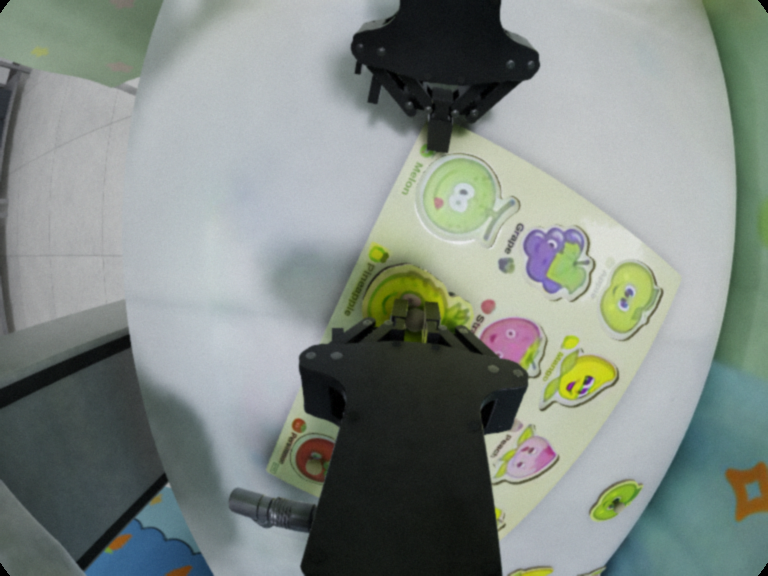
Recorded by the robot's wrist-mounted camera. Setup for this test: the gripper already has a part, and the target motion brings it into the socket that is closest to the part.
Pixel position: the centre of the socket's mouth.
(413, 310)

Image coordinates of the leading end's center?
(417, 313)

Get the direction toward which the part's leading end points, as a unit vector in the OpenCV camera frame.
[0.09, -0.23, 0.97]

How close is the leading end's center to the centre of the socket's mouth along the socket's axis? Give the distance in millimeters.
Unclear when looking along the axis: probably 7 to 28 mm. A side view would help.

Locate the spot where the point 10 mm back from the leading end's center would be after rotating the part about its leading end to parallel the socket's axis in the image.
(417, 318)

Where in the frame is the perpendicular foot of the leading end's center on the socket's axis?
(413, 316)

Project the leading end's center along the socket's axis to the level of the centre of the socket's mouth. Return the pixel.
(417, 308)

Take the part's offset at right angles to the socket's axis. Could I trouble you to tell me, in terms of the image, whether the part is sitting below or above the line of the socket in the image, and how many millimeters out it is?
Above, 1.4 mm

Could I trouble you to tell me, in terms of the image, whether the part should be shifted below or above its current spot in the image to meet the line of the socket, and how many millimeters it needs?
Below, 1.4 mm

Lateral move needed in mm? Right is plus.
-2.4 mm

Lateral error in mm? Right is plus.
2.4 mm

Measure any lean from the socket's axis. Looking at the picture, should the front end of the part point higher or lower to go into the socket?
lower

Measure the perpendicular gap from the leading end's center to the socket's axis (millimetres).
2.7
